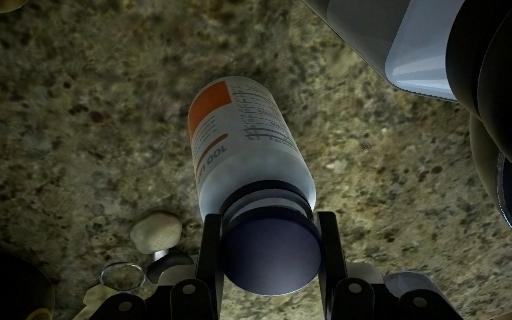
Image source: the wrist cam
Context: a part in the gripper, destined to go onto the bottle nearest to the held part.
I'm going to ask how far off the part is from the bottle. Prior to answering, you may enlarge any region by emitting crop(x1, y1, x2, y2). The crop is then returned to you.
crop(160, 130, 340, 310)
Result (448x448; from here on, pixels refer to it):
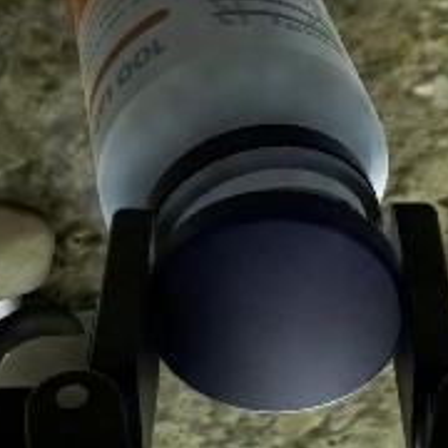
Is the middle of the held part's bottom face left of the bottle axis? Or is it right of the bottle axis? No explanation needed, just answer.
left
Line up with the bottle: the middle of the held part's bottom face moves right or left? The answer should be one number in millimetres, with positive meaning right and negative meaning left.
+0.6
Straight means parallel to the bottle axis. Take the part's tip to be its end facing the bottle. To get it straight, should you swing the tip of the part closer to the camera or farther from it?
closer
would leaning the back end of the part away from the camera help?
yes
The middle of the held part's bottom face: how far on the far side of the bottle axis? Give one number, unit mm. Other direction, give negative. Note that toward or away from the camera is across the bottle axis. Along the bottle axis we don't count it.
0.0
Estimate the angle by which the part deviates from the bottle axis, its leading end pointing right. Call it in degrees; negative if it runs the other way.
+10
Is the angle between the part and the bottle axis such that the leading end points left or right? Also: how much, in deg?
10° right
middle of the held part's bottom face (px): (275, 292)
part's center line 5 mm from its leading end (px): (276, 314)
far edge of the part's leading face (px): (301, 383)
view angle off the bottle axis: 44°
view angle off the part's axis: 40°
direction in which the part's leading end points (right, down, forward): [0.01, -0.50, 0.86]
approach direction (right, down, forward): [-0.18, -0.54, 0.82]
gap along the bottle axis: 4.5 mm
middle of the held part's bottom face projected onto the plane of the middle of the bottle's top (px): (269, 272)
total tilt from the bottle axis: 12°
